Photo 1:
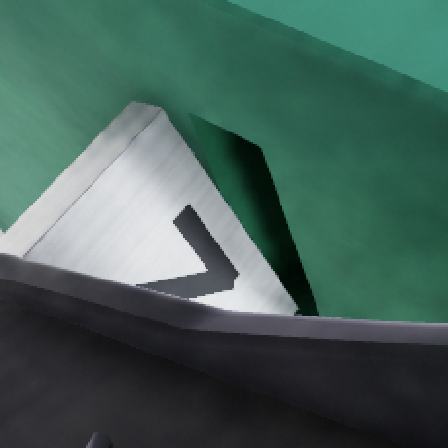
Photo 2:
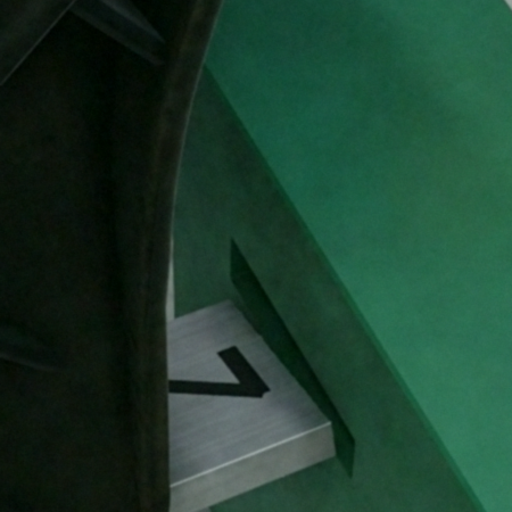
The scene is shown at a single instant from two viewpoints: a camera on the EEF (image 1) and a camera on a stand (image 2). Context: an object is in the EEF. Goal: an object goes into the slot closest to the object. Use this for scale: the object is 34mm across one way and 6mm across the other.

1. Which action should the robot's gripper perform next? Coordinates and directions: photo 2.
Roll the object 19° clockwise, as seen from its tail end. Shift the object 1.9 mm up in the image and 5.5 mm closer to the camera. Then slide it straight in.
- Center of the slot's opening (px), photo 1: (262, 232)
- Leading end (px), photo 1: (220, 209)
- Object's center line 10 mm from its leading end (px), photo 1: (165, 271)
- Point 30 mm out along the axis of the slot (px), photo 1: (93, 433)
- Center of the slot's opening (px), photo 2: (290, 356)
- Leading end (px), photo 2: (282, 374)
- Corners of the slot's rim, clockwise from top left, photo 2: (230, 234), (355, 440), (351, 481), (230, 278)
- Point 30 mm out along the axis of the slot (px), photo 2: (87, 434)
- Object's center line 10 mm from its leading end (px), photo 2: (216, 399)
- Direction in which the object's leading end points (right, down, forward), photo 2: [0.86, -0.35, 0.37]
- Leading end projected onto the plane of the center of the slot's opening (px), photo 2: (285, 373)
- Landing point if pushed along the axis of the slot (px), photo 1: (223, 206)
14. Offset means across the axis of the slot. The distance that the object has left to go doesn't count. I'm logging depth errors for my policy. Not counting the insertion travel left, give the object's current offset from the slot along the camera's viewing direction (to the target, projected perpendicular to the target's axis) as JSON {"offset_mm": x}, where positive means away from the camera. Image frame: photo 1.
{"offset_mm": 2.0}
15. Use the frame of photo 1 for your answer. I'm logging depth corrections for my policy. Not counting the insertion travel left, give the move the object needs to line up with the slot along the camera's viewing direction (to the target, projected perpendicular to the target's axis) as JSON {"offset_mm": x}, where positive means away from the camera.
{"offset_mm": -2.0}
